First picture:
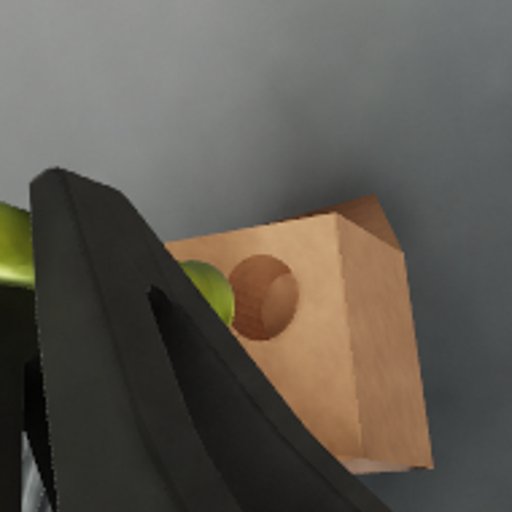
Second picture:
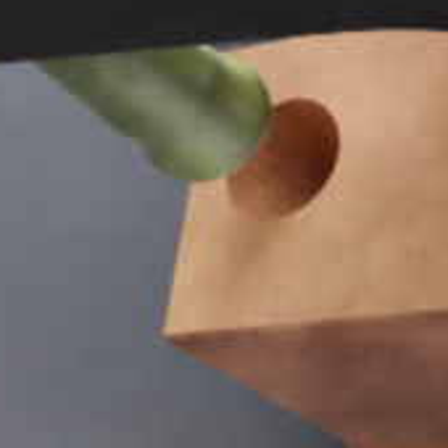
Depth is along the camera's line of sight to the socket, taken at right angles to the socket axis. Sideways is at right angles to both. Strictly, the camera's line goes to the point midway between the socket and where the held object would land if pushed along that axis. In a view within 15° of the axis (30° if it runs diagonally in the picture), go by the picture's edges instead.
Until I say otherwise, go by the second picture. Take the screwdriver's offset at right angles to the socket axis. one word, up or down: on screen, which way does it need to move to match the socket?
up
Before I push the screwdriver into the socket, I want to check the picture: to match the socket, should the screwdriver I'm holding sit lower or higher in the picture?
higher
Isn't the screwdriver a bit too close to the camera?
Yes
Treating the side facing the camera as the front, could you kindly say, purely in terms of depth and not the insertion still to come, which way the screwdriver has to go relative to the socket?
Toward the back
